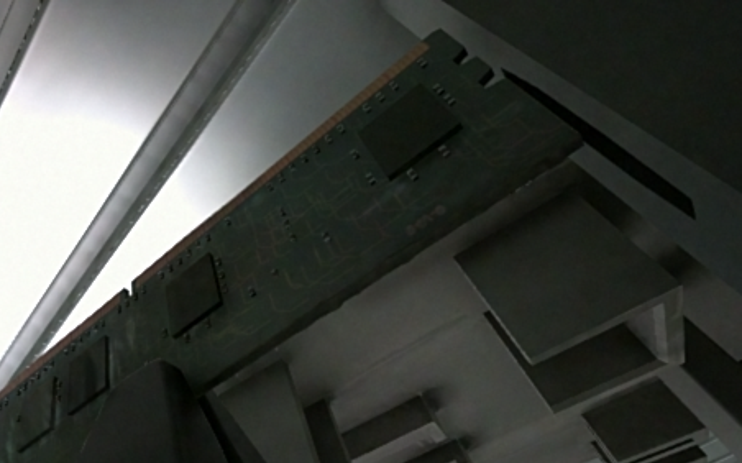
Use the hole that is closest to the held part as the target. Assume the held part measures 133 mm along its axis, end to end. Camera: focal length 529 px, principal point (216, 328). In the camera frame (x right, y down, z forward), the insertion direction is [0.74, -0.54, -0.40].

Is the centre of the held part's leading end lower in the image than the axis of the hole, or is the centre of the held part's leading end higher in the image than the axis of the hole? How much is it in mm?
10.0 mm higher
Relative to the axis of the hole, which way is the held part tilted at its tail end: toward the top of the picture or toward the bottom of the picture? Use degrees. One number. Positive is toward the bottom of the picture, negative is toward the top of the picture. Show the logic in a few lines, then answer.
Leading end at (499, 75)
50 mm back along its center line: (183, 313)
If it were straight, that would be at (185, 318)
The difference has a component of 4.8 px toward the top of the picture
At about 6.6 px/mm, that's 4.8 / 6.6 = 0.7 mm
Its tail end leans asin(0.7 / 50) = 1° that way, so its leading end points toward the bottom of the picture
=> -1
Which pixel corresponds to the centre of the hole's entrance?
(580, 128)
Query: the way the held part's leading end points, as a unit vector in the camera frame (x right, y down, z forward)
[0.75, -0.53, -0.40]
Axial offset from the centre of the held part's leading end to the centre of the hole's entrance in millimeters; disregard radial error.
2.6 mm
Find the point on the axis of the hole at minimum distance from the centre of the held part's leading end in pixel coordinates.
(556, 144)
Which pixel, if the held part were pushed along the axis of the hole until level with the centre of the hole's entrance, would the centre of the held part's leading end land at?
(521, 58)
